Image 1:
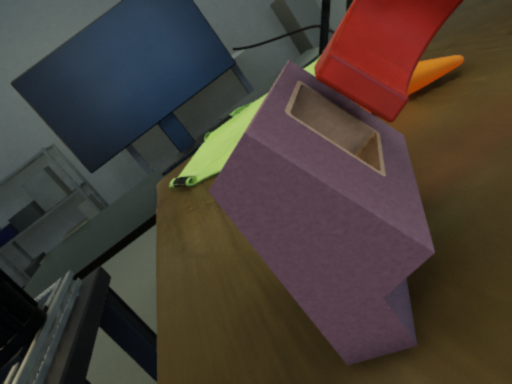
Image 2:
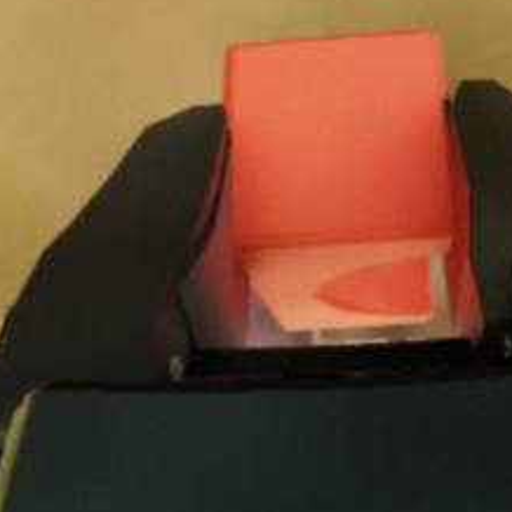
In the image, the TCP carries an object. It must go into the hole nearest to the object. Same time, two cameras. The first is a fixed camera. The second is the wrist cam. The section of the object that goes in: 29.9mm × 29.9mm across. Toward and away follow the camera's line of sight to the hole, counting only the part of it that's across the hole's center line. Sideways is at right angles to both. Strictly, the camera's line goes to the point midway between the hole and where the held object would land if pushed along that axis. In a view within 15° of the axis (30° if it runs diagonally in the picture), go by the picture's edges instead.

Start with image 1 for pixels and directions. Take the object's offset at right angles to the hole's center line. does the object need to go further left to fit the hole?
no

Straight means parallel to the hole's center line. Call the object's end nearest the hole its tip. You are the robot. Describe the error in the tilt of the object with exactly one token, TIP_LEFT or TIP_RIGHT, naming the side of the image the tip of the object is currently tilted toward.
TIP_RIGHT

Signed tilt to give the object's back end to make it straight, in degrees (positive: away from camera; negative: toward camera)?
-8°

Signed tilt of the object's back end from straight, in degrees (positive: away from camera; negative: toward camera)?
+8°

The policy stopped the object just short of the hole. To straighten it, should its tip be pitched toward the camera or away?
Its tip should be pitched away from the camera.

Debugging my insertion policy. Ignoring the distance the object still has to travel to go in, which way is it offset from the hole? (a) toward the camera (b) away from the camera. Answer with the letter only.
b

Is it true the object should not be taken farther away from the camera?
Yes
